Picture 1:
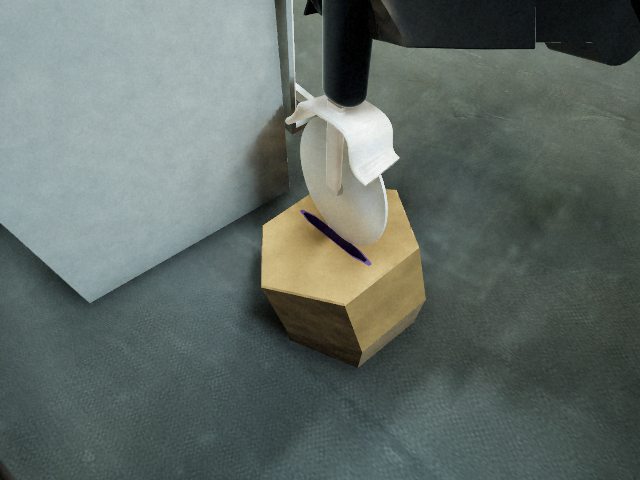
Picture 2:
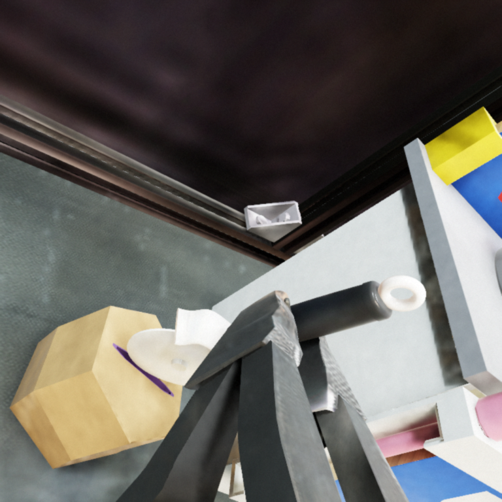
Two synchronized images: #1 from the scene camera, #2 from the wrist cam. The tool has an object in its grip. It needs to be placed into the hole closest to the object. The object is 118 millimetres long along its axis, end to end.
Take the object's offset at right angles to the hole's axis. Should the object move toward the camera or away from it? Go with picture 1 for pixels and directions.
away

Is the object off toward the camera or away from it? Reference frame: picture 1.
toward

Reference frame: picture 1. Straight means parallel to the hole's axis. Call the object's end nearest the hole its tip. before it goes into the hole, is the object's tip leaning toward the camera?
no

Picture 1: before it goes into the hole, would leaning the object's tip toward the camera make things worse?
no

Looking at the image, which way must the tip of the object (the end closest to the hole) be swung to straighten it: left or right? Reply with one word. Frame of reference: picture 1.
right

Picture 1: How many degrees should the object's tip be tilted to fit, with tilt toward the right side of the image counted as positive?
15°

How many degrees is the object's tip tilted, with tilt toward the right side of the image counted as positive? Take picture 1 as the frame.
-15°

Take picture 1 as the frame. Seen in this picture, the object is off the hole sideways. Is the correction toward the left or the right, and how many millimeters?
Toward the left, 2 mm

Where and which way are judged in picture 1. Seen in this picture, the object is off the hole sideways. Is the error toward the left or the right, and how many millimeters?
Toward the right, 2 mm
